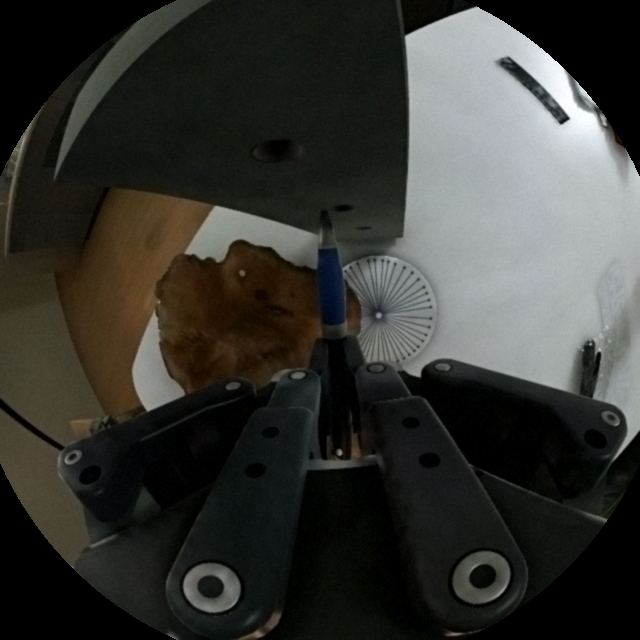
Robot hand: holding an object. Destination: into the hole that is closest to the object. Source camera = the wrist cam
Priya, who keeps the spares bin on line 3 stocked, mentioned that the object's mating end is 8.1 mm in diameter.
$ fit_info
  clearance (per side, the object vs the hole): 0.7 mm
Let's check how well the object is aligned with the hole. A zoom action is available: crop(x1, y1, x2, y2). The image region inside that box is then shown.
crop(250, 190, 360, 300)
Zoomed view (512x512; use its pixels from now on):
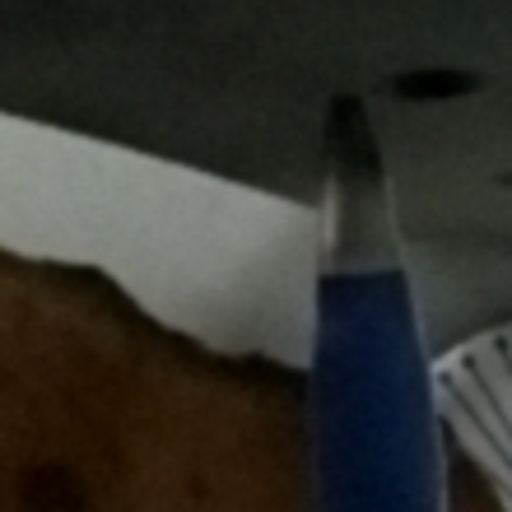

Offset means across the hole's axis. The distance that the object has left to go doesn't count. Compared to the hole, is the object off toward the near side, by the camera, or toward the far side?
Toward the near side, 4.0 mm.

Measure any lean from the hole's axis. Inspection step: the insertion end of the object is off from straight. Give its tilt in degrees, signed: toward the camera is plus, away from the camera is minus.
7°

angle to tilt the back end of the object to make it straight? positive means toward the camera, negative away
+7°
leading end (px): (345, 96)
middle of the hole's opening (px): (434, 85)
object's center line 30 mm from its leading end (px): (376, 445)
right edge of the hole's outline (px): (488, 82)
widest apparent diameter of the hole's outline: 109 px
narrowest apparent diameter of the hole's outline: 26 px
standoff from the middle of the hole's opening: 0.0014 m
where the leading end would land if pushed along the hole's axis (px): (344, 80)
